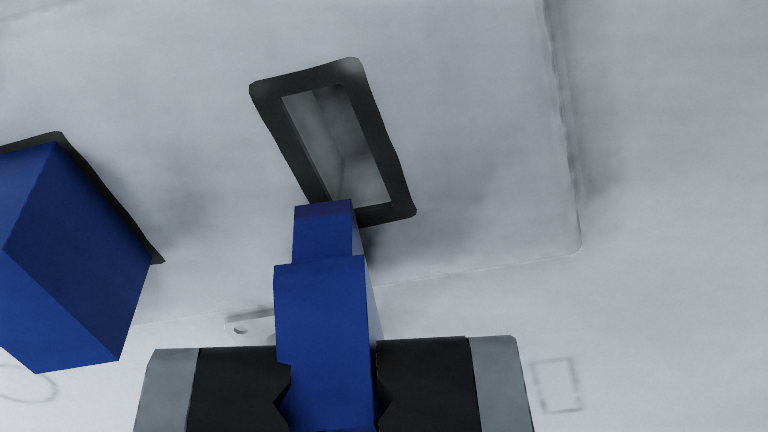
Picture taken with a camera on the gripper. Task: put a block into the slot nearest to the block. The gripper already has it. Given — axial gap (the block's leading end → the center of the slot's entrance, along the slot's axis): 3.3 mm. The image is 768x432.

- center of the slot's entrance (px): [339, 155]
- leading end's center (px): [336, 252]
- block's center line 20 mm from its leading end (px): [336, 397]
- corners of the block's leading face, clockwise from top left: [294, 205], [351, 198], [373, 292], [324, 298]
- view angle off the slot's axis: 42.8 degrees
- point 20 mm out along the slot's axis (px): [325, 296]
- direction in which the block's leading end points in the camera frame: [-0.04, -0.74, 0.67]
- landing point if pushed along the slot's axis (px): [338, 232]
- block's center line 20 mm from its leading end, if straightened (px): [323, 396]
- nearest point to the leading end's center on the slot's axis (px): [337, 176]

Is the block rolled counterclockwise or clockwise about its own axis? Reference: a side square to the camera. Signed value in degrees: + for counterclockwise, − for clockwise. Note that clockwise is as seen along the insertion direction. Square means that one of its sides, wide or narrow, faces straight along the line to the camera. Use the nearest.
10.2

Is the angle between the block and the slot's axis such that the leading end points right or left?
left

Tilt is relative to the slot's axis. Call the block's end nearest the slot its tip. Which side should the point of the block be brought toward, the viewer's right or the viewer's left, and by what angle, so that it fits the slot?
The viewer's right, 4.0°

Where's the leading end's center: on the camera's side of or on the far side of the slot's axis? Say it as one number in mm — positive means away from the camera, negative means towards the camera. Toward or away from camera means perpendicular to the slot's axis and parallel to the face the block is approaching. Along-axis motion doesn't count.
13.2

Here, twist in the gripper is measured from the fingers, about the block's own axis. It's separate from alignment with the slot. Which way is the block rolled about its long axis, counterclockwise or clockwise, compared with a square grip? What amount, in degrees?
counterclockwise, 6.9 degrees

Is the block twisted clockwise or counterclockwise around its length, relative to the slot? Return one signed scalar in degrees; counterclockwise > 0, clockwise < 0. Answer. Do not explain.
-9.2

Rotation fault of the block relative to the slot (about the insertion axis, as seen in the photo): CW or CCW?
CW
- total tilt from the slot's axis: 4.0 degrees
